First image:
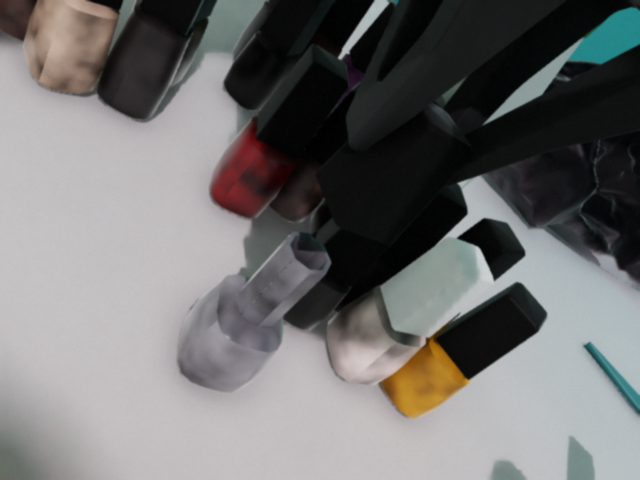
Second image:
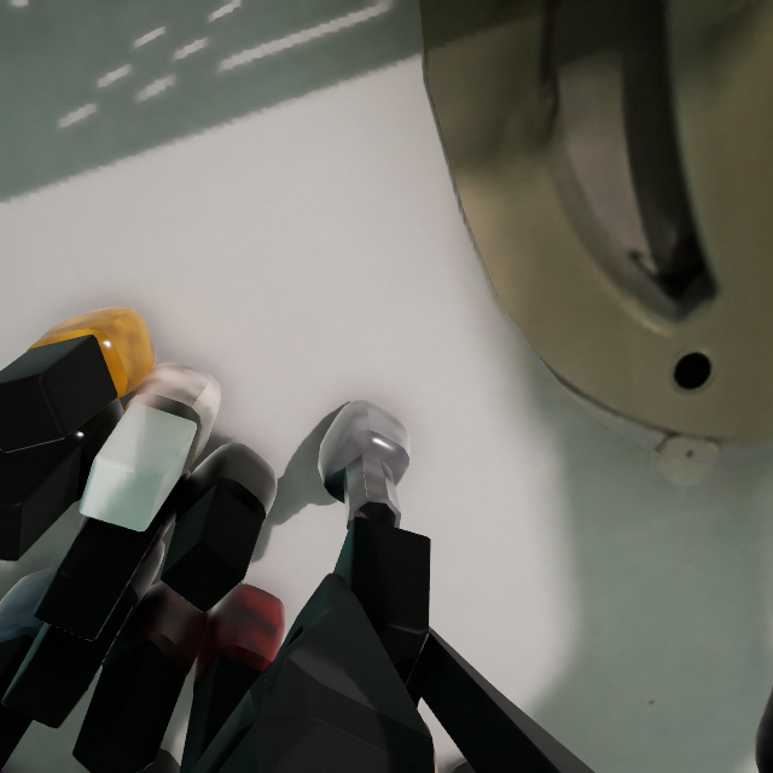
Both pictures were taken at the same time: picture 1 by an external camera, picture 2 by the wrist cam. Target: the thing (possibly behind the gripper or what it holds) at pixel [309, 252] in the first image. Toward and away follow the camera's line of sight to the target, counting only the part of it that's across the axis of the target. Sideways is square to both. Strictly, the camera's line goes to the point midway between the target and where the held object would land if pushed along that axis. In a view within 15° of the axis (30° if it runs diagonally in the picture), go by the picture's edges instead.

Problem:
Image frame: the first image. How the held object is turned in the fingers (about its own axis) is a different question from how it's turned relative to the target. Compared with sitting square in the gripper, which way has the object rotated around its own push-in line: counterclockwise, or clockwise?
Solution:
It has rotated counterclockwise, by 15 degrees.
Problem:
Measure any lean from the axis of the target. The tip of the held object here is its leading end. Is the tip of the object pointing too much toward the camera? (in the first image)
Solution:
Yes
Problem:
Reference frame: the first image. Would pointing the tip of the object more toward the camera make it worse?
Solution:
Yes
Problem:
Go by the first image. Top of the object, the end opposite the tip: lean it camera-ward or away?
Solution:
Camera-ward
